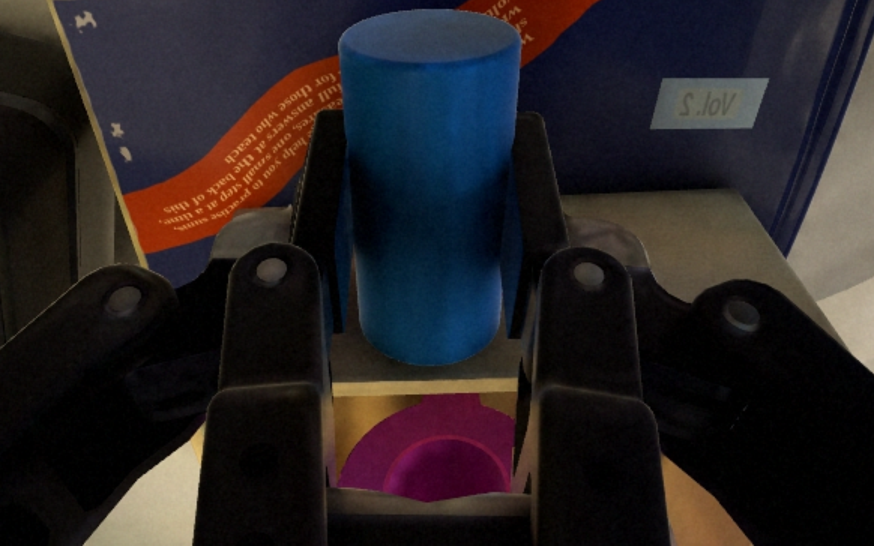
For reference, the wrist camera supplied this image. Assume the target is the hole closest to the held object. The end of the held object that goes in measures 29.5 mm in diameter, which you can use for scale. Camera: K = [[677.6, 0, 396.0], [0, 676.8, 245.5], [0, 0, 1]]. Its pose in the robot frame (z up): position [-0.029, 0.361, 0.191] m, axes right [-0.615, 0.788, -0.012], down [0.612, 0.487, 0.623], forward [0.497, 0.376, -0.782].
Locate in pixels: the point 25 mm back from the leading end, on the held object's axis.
(428, 217)

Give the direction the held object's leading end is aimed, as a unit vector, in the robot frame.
[0.77, 0.64, 0.06]

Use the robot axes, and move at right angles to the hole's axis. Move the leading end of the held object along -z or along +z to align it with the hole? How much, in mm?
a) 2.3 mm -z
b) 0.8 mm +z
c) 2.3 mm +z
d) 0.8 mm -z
c

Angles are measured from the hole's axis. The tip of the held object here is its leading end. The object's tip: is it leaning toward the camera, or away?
toward

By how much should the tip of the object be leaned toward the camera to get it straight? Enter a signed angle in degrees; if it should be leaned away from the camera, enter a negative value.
-4°

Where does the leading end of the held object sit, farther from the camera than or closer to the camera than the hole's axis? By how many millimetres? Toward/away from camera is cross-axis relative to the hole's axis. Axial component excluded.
2.3 mm farther

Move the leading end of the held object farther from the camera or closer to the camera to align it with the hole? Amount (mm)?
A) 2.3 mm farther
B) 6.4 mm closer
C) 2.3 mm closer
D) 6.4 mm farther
C

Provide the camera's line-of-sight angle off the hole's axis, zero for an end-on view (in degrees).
32

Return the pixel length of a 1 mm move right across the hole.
3.8

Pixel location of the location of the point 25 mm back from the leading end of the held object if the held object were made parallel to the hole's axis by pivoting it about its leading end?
(419, 222)

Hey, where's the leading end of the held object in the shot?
(429, 318)

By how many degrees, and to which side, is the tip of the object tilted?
4° to the left

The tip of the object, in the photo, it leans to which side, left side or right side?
left

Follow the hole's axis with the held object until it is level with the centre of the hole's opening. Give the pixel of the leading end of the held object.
(446, 481)

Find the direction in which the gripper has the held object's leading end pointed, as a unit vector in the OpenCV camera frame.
[0.03, 0.82, 0.57]

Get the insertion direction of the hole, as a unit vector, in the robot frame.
[0.72, 0.69, 0.00]

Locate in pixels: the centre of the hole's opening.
(446, 489)
